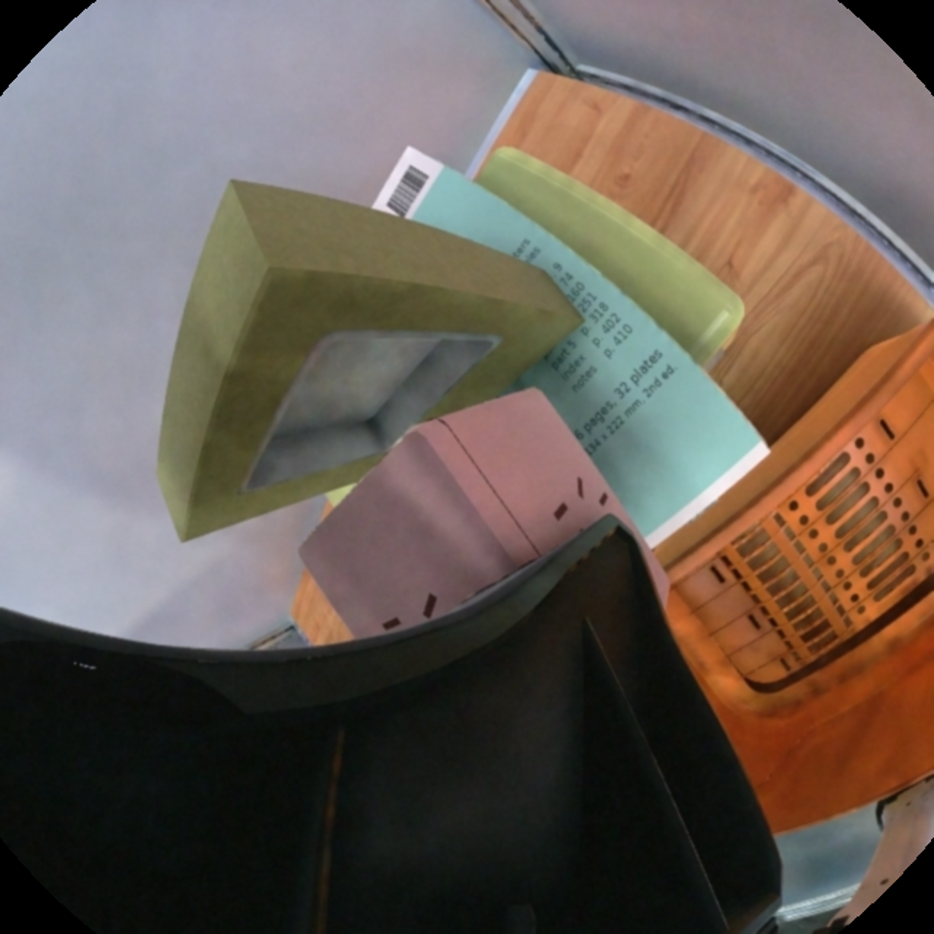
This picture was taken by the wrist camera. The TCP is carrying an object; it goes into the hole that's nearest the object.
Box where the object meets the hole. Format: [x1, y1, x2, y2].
[140, 180, 670, 710]
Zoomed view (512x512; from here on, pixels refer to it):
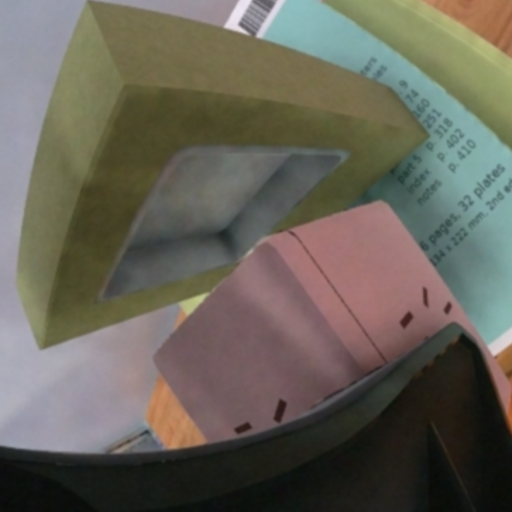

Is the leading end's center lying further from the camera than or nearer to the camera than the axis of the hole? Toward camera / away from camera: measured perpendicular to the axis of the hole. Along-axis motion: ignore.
Nearer

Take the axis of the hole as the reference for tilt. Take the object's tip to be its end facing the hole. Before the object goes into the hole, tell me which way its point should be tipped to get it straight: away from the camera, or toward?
Away

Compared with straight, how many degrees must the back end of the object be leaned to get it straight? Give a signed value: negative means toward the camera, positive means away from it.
-3.1°

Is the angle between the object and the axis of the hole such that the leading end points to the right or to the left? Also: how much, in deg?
4.0° left

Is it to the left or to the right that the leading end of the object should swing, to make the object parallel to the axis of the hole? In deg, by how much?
4.0° right

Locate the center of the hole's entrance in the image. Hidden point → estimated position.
(219, 225)

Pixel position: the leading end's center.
(266, 273)

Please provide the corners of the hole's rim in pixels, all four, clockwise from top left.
(180, 154), (345, 155), (239, 260), (100, 301)

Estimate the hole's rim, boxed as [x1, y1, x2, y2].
[100, 154, 345, 301]

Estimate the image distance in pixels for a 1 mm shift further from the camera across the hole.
1.2

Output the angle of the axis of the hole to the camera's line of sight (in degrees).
68.7

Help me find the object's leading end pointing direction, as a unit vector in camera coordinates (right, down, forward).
[-0.58, -0.81, 0.07]

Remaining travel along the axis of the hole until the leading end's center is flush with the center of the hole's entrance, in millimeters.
21.2 mm

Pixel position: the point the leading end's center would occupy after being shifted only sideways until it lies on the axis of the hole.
(254, 285)

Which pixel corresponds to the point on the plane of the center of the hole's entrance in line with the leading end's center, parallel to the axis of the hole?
(229, 211)
